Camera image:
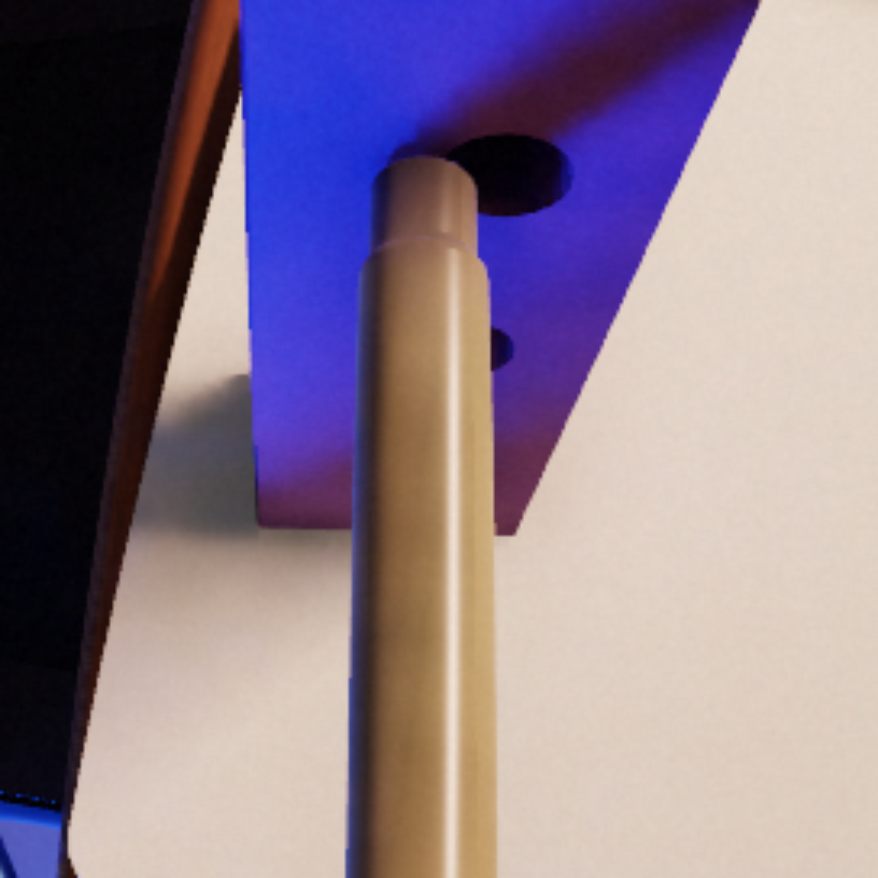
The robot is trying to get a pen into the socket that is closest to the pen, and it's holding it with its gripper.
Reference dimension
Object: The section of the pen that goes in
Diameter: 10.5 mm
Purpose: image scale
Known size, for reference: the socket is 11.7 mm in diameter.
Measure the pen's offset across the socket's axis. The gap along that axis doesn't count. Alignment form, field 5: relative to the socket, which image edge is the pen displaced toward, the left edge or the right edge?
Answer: Left edge
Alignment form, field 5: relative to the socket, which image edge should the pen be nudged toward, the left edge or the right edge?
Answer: Right edge
